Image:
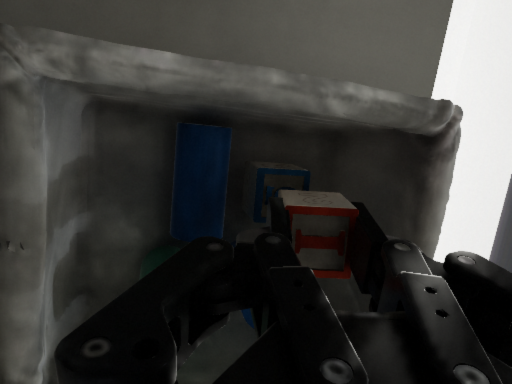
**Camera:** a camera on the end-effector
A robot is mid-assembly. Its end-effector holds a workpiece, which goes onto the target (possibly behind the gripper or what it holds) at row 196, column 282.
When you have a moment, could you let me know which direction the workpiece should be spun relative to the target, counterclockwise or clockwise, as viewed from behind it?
Clockwise
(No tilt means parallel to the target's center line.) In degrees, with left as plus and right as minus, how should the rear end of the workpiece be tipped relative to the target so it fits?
-12°
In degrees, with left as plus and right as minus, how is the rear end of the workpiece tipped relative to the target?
+12°
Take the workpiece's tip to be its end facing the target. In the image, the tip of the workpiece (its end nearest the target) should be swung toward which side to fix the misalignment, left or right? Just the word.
left
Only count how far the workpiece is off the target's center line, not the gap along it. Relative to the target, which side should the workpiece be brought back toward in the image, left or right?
Left
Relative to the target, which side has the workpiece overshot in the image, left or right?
Right
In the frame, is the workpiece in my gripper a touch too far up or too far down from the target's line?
down
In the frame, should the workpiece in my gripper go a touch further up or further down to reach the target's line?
up
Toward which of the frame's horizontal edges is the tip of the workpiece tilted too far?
Toward the top edge
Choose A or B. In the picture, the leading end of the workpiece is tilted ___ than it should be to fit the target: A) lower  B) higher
B
